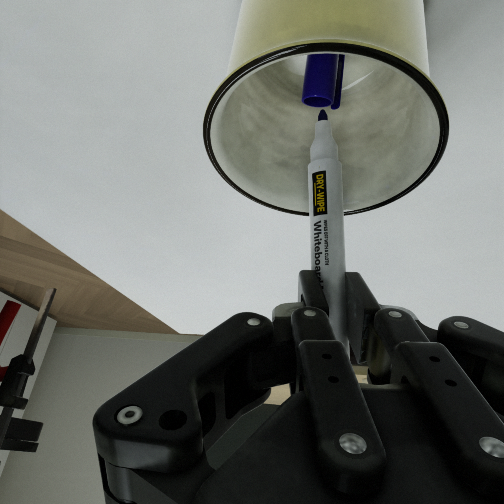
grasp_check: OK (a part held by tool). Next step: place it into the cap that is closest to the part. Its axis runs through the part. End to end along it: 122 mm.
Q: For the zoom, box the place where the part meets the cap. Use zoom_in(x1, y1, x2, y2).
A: zoom_in(270, 70, 370, 170)
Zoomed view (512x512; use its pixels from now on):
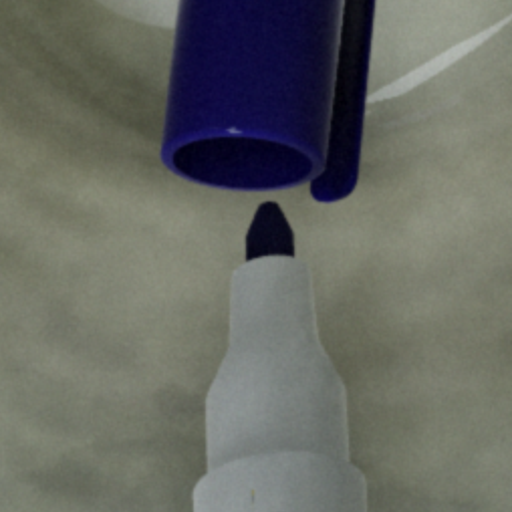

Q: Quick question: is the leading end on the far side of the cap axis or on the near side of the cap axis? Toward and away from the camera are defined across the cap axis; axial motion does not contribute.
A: near side

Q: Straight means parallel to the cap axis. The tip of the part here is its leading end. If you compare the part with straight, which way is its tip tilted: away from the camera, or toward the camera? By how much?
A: Away from the camera, 13 degrees

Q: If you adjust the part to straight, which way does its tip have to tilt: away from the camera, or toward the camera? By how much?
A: Toward the camera, 13 degrees

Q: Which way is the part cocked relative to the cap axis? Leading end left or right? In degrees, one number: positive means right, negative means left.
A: -8
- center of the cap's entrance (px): (241, 163)
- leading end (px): (268, 202)
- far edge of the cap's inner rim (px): (239, 187)
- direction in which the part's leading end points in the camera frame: [0.01, -0.98, 0.22]
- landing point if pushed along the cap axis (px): (274, 145)
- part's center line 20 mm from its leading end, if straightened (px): (242, 419)
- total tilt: 16°
